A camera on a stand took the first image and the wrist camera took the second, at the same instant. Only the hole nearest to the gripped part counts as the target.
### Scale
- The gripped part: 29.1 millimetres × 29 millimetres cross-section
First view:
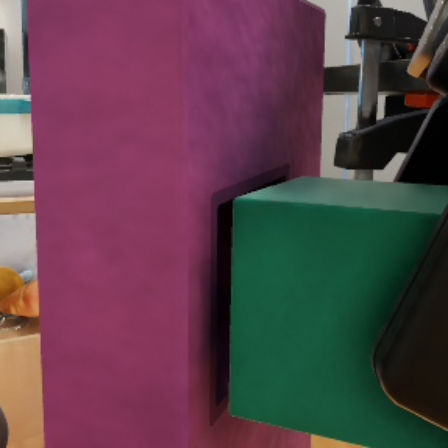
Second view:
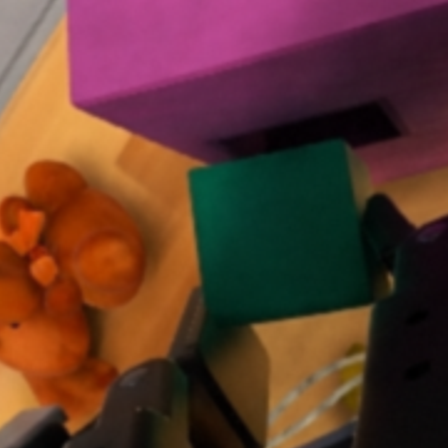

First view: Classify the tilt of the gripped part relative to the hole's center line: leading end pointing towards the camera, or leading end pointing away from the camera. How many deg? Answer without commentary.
Away, 1°
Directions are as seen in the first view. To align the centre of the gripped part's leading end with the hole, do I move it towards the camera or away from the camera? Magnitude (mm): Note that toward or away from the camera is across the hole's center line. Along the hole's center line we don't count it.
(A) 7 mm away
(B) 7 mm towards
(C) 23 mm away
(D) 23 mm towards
A
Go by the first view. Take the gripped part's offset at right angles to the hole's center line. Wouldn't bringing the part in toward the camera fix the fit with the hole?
No
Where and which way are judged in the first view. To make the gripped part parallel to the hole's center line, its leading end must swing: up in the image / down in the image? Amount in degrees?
0°
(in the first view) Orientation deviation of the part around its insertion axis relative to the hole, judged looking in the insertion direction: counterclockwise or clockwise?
clockwise
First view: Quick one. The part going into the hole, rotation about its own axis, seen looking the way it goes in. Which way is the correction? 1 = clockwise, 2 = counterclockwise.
2
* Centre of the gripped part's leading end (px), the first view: [268, 279]
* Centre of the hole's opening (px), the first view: [255, 277]
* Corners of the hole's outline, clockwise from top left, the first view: [217, 205], [286, 174], [282, 327], [215, 408]
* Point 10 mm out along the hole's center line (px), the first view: [313, 285]
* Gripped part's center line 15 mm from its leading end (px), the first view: [367, 292]
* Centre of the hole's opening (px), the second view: [316, 139]
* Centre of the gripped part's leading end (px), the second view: [284, 168]
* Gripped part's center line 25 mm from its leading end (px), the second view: [304, 295]
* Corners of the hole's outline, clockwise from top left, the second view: [216, 141], [376, 101], [402, 135], [269, 167]
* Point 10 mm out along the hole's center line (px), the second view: [325, 188]
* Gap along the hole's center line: 5 mm
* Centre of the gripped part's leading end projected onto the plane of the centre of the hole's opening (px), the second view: [280, 144]
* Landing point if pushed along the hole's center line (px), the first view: [239, 275]
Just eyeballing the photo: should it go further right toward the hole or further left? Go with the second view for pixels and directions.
It should go further right.
